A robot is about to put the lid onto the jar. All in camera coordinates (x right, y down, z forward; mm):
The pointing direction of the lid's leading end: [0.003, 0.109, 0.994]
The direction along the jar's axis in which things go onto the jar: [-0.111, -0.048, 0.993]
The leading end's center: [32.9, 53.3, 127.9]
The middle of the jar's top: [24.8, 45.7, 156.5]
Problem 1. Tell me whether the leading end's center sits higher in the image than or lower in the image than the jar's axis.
Lower

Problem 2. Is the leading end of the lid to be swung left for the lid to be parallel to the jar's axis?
Yes

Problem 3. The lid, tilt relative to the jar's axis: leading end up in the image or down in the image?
Down

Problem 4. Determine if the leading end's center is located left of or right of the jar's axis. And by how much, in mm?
Right, 4.9 mm
